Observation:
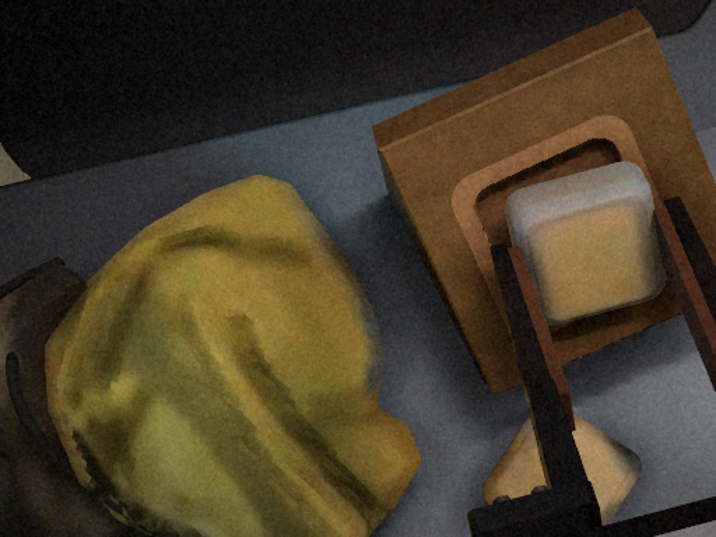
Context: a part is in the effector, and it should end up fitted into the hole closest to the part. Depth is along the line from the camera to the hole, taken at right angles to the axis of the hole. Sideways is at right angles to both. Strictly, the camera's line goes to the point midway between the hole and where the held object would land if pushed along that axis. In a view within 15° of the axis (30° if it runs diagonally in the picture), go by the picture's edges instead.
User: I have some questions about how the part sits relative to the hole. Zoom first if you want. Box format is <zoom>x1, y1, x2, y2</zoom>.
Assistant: <zoom>296, 30, 716, 450</zoom>
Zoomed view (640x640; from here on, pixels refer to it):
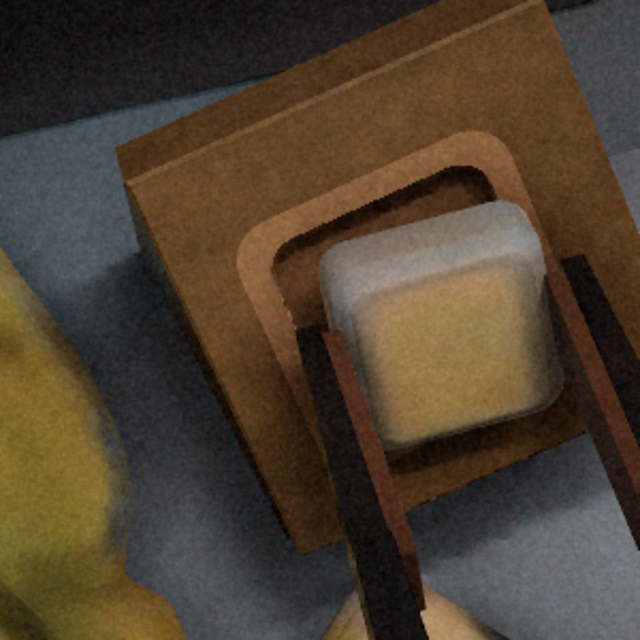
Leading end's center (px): (434,311)
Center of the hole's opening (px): (413,304)
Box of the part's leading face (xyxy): [310, 190, 554, 428]
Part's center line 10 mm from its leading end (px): (448,341)
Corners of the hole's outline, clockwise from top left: (259,251), (478,153), (564,356), (350,449)
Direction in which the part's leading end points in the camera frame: [-0.13, -0.48, 0.87]
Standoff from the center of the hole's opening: 0.4 cm
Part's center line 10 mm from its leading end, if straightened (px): (446,333)
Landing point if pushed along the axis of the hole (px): (430,303)
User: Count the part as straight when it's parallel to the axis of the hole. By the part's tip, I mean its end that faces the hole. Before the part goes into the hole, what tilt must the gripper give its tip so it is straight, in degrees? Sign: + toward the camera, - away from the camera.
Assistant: -8°
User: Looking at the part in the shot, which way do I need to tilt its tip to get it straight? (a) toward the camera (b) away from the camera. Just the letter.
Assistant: b
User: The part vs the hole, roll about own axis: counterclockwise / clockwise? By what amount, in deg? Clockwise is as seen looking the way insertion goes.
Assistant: Clockwise, 11°
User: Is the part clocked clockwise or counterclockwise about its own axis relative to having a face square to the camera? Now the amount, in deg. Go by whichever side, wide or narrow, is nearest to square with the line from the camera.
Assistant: Clockwise, 12°
